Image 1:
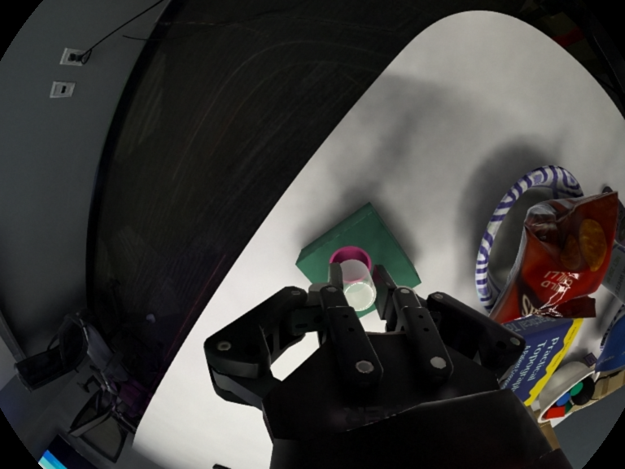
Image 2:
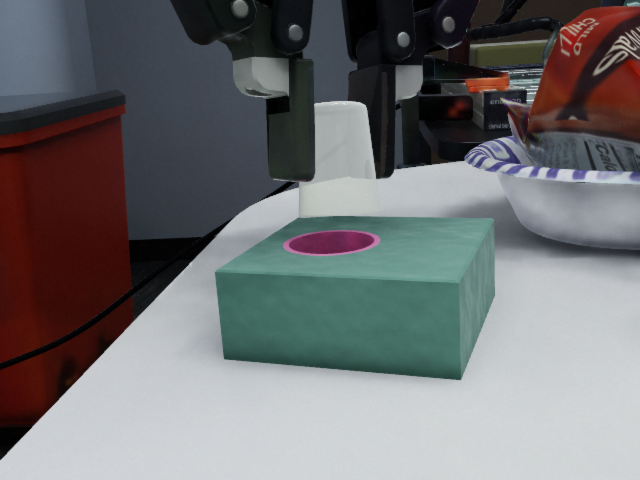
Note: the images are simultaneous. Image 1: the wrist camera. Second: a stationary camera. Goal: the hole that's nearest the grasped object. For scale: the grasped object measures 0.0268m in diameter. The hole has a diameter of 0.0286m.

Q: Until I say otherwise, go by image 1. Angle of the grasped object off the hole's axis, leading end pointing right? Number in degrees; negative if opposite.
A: -8

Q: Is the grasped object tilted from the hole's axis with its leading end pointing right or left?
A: left

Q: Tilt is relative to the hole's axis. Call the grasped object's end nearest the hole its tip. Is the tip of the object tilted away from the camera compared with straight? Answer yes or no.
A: yes

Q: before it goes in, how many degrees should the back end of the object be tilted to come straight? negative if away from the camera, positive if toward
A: -11°

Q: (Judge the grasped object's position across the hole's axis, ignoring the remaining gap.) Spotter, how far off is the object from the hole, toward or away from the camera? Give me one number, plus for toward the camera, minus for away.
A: -4.2 mm

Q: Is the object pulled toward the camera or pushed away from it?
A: pushed
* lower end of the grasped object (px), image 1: (351, 276)
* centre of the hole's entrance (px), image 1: (350, 265)
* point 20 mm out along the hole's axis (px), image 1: (350, 279)
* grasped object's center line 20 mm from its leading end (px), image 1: (355, 286)
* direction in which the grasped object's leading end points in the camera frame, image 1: [0.02, -0.18, 0.98]
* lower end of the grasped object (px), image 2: (339, 215)
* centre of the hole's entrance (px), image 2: (331, 242)
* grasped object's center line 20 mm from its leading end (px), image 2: (336, 154)
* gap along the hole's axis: 9.6 mm
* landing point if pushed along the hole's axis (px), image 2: (341, 243)
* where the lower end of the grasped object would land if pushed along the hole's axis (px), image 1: (351, 270)

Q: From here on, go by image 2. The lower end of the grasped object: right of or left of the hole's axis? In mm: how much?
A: 3.2 mm right

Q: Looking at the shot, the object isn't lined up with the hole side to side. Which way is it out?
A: Right
